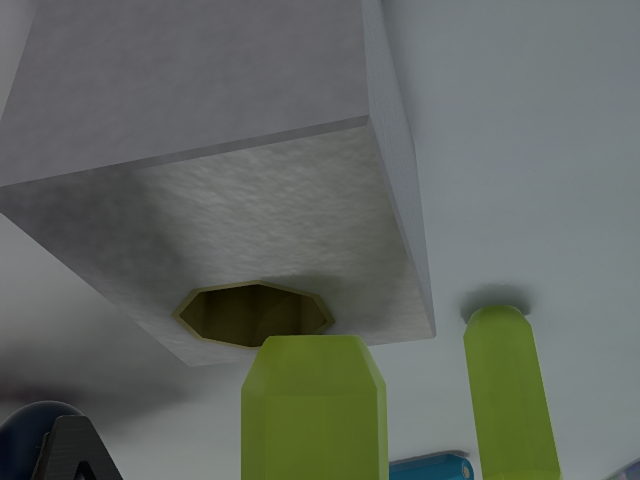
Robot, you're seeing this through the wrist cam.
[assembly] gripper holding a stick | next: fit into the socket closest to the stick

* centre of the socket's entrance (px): (254, 318)
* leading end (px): (313, 335)
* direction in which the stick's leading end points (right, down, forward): [-0.01, -0.99, 0.15]
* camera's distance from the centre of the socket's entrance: 9.7 cm
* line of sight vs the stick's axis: 90°
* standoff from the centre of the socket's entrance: 4.2 mm
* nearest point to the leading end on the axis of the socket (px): (253, 345)
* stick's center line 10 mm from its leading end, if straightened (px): (314, 406)
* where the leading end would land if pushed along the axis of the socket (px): (313, 307)
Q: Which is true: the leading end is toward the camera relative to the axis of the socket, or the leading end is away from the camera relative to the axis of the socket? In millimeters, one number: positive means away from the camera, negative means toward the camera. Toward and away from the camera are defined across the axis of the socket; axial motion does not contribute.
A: -3.9
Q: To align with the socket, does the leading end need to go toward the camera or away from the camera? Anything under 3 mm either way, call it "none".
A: away
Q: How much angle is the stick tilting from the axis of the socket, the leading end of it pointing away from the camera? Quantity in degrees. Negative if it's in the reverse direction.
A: -23
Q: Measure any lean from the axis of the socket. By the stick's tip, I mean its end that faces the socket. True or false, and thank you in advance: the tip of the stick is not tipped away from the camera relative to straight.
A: True
